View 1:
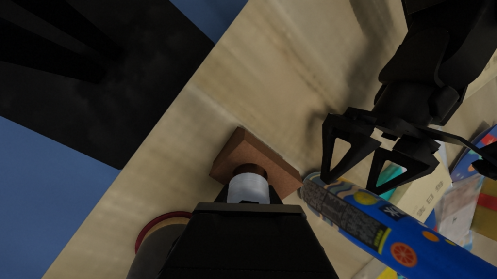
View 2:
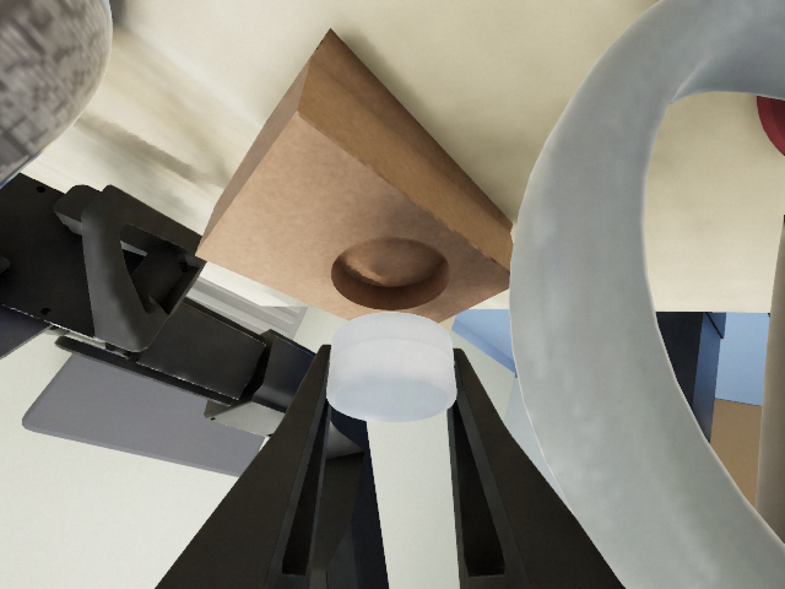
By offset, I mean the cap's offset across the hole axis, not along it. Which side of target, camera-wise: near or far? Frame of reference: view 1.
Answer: Near.

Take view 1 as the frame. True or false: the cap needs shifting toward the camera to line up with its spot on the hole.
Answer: False

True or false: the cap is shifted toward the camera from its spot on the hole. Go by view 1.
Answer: True

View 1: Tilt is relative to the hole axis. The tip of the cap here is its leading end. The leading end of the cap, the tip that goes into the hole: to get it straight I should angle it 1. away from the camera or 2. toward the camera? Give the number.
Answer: 1

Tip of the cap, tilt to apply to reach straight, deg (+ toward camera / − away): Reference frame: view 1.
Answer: -4°

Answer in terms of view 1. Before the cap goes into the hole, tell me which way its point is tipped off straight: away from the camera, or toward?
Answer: Toward

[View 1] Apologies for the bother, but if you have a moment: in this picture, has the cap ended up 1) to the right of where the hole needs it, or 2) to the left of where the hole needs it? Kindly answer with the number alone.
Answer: 2

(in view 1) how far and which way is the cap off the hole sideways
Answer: 0.7 mm left
